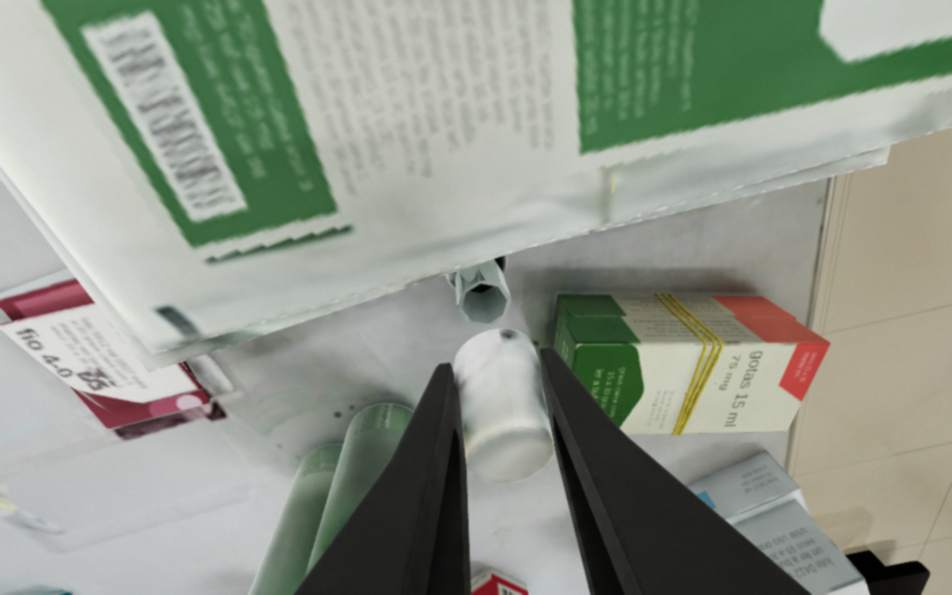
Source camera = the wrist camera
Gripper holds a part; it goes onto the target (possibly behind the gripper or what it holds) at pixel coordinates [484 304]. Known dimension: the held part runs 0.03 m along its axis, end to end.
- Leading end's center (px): x=494, y=360
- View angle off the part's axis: 41°
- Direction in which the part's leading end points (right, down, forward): [-0.07, -0.53, 0.84]
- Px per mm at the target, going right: 3.1
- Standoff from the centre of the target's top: 28 mm
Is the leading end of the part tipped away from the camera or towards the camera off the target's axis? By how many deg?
Towards, 6°
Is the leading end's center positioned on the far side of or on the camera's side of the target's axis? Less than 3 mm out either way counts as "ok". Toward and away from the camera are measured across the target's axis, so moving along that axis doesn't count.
ok
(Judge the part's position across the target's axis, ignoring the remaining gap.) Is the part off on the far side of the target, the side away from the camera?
Yes
